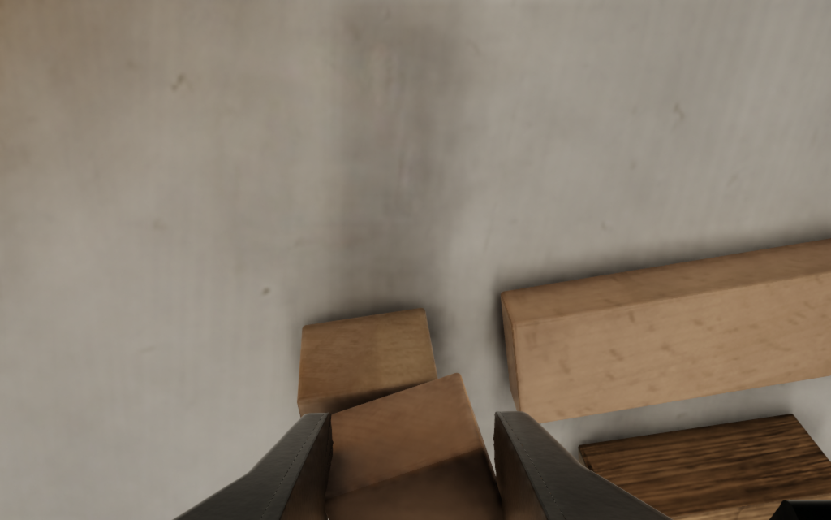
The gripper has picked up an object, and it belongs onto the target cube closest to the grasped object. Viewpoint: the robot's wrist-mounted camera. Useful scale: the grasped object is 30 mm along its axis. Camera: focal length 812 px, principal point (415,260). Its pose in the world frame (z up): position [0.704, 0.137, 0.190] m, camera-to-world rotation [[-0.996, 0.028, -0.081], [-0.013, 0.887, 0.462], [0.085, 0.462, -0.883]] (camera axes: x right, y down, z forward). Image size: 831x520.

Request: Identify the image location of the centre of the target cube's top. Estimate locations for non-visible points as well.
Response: (377,445)
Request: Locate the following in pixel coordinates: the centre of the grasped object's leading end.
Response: (413,451)
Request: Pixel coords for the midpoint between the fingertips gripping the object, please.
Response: (409,427)
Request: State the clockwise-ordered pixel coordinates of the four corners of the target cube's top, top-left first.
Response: (295,401), (439,379), (453,486), (320,507)
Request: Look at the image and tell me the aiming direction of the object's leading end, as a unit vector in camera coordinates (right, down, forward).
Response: [-0.09, -0.31, 0.95]
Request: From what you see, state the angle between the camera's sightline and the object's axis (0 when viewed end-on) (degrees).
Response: 31.6°
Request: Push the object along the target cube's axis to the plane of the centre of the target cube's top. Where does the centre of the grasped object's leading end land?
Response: (412,440)
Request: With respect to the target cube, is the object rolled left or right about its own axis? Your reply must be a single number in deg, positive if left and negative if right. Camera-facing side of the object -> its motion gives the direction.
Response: +10.3
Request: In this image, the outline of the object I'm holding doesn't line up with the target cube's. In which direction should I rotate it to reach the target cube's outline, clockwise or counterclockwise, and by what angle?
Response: Clockwise, 10.3°.
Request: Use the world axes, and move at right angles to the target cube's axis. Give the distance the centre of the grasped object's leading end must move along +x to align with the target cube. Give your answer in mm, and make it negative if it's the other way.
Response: +7.5
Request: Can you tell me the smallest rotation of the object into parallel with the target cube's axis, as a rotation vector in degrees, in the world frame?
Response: [-10, 0, 0]
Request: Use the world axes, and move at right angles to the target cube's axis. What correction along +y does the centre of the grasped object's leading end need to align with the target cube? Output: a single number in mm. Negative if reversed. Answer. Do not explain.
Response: +1.1
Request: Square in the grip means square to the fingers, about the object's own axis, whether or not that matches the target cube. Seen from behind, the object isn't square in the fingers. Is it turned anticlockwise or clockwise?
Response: anticlockwise
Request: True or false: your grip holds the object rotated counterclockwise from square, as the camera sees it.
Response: True
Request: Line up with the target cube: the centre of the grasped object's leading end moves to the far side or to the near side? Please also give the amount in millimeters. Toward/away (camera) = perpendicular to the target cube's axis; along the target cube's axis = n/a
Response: Far side, 0.6 mm
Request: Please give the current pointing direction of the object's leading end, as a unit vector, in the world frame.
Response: [0.00, 0.17, -0.99]
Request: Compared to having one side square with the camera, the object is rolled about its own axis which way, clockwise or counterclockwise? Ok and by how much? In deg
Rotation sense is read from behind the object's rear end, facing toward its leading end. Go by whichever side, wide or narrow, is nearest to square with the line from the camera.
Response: Counterclockwise, 10.3°
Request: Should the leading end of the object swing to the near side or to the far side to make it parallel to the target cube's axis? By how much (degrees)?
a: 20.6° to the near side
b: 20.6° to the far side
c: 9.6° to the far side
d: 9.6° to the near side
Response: d
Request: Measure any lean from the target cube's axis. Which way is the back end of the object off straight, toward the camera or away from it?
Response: Toward the camera, by 9.6°.
